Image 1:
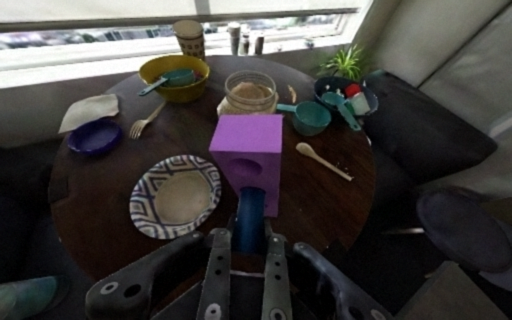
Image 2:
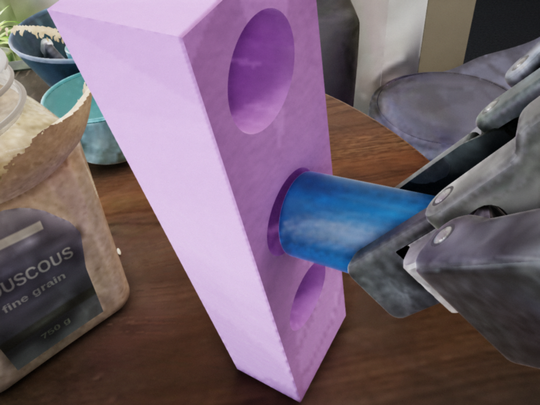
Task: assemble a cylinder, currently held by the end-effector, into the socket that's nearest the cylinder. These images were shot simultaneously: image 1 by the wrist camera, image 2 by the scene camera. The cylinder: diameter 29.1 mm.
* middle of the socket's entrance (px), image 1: [252, 191]
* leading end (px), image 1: [252, 194]
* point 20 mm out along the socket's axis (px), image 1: [250, 208]
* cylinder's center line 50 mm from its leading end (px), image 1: [247, 241]
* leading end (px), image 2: [300, 213]
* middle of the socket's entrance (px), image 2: [291, 212]
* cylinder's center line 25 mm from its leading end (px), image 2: [370, 230]
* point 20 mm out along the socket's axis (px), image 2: [346, 231]
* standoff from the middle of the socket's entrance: 3.0 mm
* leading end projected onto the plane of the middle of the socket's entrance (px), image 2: [292, 210]
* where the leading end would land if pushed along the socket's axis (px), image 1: [253, 191]

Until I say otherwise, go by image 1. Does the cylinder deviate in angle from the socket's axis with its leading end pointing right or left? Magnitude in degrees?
left, 1 degree

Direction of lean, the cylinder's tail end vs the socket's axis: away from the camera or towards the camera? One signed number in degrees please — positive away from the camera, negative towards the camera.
-7

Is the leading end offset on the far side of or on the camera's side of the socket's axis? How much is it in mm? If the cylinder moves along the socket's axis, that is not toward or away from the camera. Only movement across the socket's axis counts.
camera's side, 0.4 mm

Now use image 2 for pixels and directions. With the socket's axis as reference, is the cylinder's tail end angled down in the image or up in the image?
up

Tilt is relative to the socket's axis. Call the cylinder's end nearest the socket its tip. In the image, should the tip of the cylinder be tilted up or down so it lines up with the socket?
up

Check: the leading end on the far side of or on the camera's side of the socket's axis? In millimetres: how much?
0.0 mm
